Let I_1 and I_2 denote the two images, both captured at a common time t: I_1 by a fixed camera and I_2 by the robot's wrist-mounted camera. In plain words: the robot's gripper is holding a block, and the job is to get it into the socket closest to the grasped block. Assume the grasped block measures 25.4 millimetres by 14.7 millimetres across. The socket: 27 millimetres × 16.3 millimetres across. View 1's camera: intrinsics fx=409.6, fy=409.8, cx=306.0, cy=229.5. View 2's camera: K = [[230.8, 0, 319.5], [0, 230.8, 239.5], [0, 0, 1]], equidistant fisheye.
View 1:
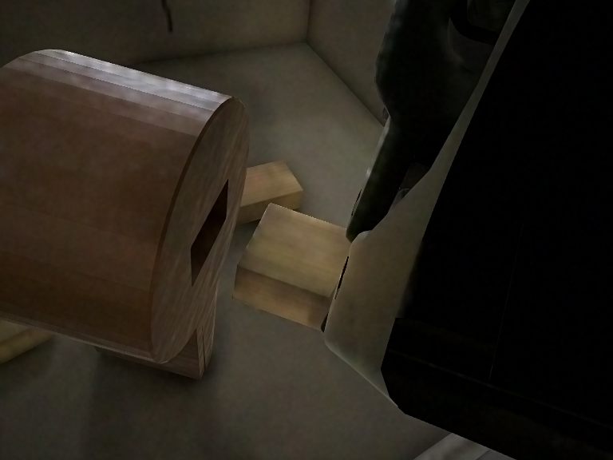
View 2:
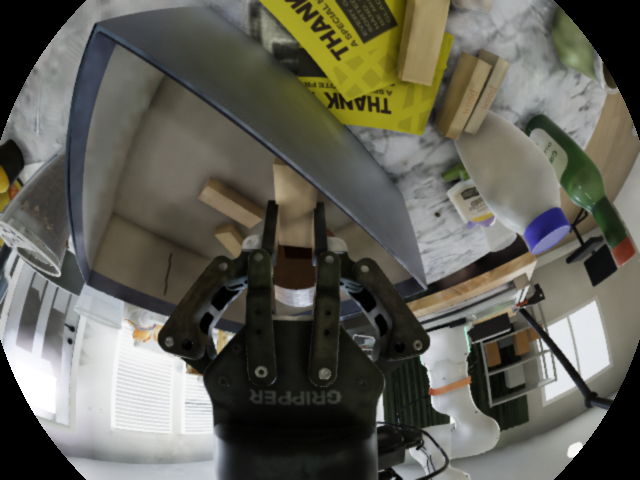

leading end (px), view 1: (251, 248)
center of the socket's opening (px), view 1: (210, 231)
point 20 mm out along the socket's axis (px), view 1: (282, 251)
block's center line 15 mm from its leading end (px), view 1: (302, 267)
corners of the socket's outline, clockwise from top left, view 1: (228, 177), (226, 218), (191, 288), (190, 248)
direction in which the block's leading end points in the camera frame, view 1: [-0.94, -0.33, 0.03]
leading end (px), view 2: (296, 239)
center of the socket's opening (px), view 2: (297, 250)
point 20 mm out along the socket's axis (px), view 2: (295, 236)
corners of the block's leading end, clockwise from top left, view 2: (281, 230), (312, 233), (311, 248), (279, 245)
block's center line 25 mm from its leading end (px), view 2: (296, 218)
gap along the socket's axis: 11.4 mm
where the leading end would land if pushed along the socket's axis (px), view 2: (297, 246)
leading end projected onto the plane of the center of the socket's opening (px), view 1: (211, 237)
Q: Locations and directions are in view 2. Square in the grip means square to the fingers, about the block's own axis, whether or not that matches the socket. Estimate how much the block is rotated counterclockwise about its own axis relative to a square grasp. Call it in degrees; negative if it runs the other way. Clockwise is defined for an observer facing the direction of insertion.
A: -5
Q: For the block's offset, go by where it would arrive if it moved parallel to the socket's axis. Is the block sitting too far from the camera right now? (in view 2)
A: Yes
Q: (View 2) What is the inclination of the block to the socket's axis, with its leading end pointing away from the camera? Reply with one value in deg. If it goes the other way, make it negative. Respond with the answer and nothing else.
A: -1
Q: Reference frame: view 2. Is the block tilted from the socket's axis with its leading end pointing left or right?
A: left
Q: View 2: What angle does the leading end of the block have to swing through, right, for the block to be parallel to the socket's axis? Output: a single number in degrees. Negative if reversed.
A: 4
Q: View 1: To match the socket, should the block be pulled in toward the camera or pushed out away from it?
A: Pulled in
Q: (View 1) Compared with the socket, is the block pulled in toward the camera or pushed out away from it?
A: Pushed out
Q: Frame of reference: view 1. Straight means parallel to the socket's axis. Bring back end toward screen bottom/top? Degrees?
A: Toward screen top, 4°
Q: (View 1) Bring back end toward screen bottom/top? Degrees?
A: Toward screen top, 4°
